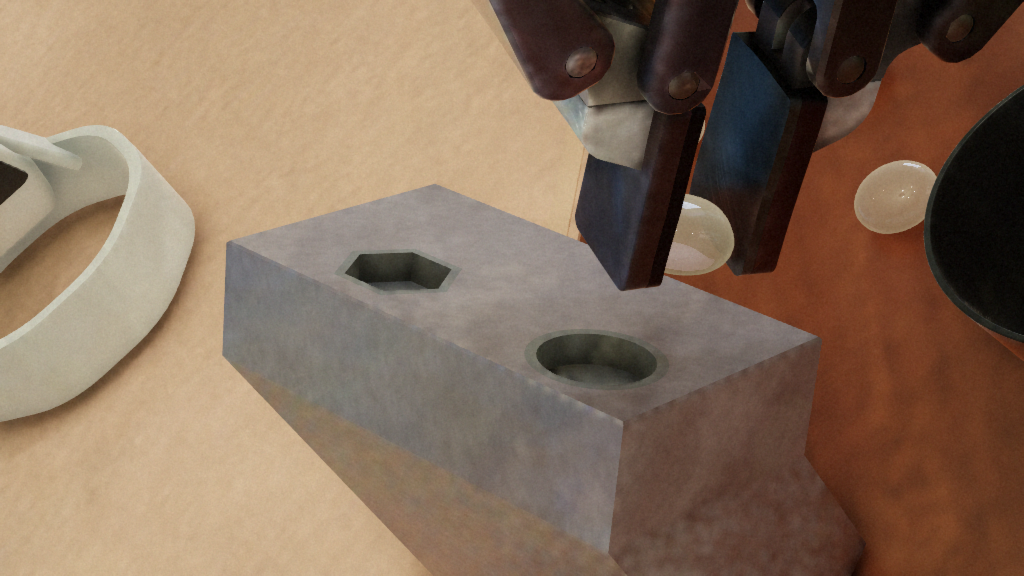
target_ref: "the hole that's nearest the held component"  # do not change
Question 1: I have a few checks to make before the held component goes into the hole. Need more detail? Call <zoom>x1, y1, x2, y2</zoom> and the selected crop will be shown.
<zoom>460, 130, 880, 550</zoom>
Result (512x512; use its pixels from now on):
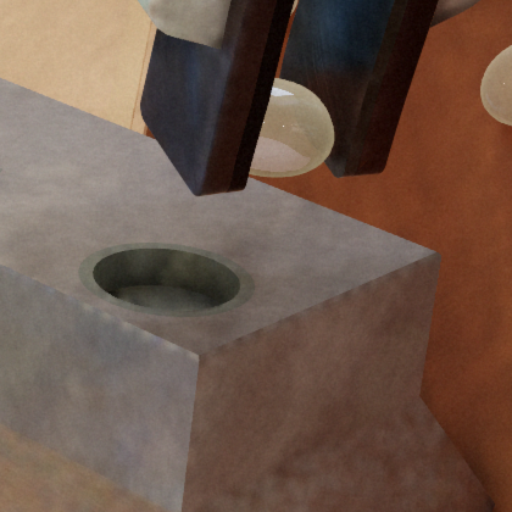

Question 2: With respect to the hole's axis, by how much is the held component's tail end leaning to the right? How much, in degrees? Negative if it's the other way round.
2

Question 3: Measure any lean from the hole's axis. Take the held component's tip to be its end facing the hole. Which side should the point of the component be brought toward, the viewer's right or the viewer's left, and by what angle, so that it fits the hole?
The viewer's right, 2°

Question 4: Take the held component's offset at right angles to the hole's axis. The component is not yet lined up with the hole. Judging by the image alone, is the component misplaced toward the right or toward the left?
Toward the right

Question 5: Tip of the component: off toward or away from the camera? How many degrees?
Away, 8°

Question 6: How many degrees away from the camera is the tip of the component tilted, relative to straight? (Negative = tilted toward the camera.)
8°

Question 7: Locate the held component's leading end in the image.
[262, 152]

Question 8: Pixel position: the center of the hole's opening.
[166, 278]

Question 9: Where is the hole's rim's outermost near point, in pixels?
[161, 309]

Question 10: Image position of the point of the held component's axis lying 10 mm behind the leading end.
[273, 90]

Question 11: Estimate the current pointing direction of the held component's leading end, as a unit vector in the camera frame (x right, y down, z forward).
[-0.11, 0.86, 0.50]

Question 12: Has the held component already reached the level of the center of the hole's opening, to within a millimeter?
No

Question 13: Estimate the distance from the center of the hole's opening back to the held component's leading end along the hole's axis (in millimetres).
21

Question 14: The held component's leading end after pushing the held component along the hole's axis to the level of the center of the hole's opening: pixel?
[245, 285]

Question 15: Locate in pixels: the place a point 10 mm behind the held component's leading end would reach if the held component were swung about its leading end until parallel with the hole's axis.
[270, 86]
